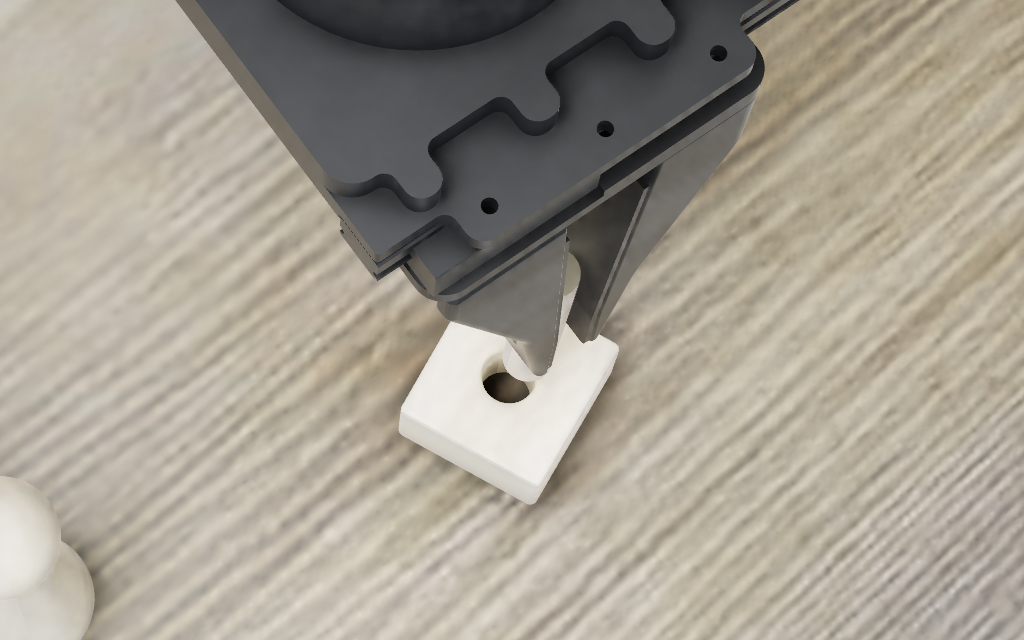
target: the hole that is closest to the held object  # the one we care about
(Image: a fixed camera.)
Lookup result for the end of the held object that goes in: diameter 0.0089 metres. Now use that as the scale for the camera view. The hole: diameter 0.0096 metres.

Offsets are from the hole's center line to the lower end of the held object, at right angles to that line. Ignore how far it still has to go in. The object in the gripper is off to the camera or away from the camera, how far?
Away from the camera, 1 mm.
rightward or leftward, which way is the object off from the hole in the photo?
rightward
